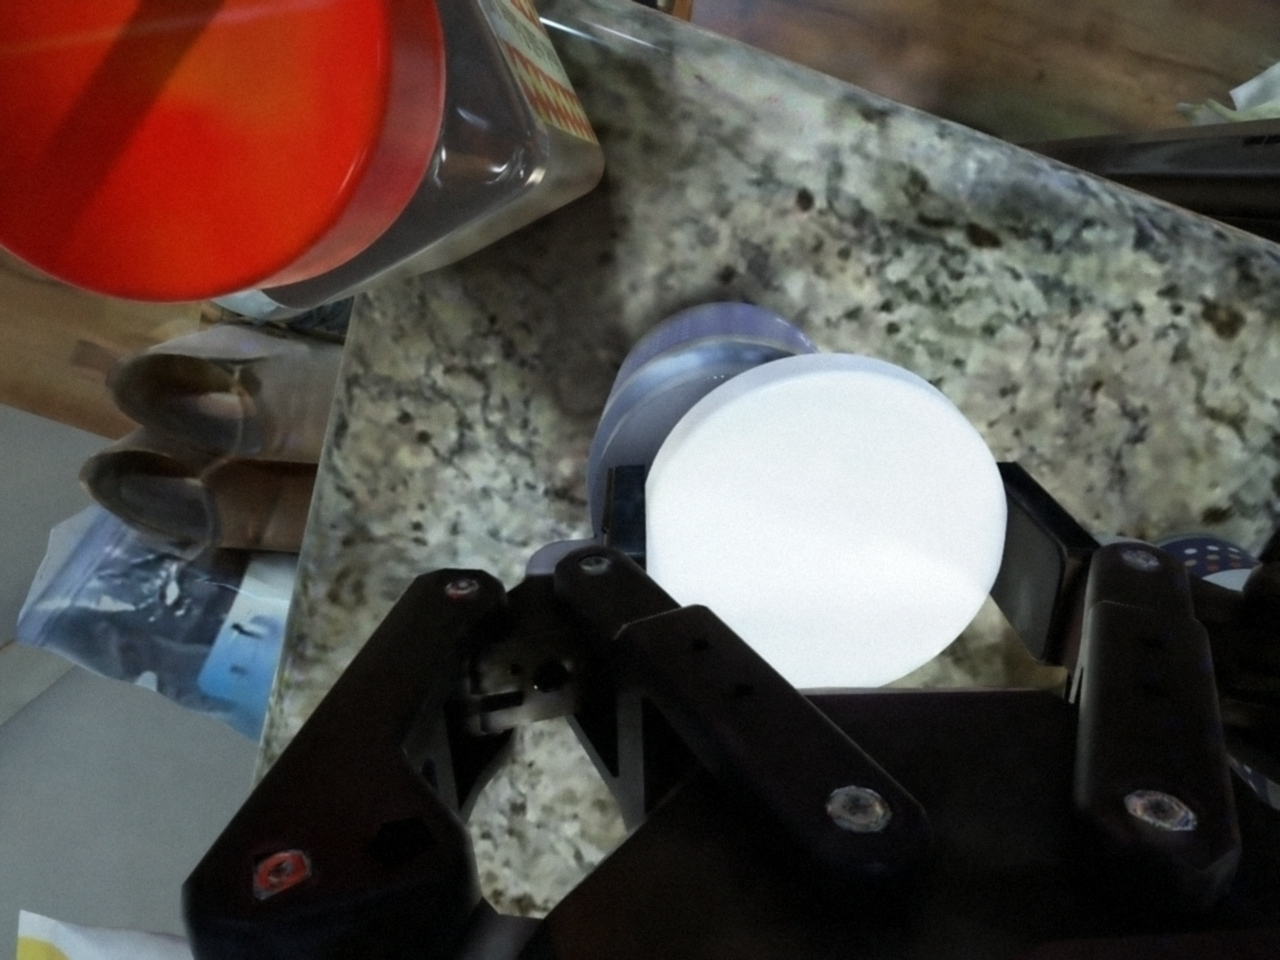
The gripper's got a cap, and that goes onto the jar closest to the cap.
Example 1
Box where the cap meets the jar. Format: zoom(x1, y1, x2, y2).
zoom(420, 170, 1160, 910)
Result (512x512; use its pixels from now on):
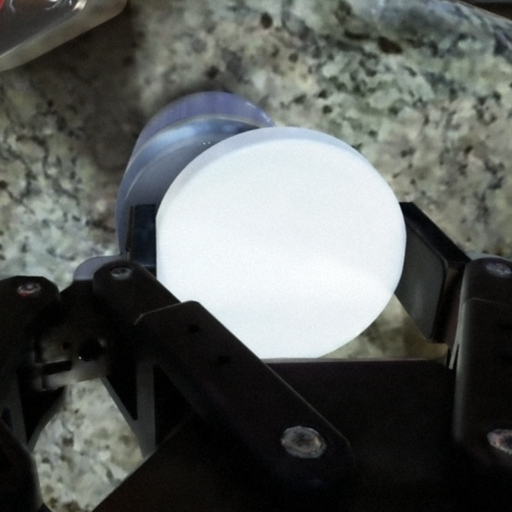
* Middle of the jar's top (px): (216, 238)
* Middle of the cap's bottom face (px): (271, 243)
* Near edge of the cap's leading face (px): (245, 130)
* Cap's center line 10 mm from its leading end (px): (278, 260)
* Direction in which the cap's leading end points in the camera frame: [0.02, -0.38, 0.93]
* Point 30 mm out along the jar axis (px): (222, 284)
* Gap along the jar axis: 0.0104 m
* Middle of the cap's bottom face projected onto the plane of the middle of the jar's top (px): (266, 229)
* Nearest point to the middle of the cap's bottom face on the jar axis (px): (218, 252)

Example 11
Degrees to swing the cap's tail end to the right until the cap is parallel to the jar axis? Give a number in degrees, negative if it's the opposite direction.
-1

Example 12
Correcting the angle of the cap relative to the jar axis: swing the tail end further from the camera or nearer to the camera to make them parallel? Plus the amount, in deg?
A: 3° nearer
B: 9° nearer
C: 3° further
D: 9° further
A

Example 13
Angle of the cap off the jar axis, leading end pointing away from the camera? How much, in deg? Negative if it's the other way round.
-3
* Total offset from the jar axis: 0.0147 m
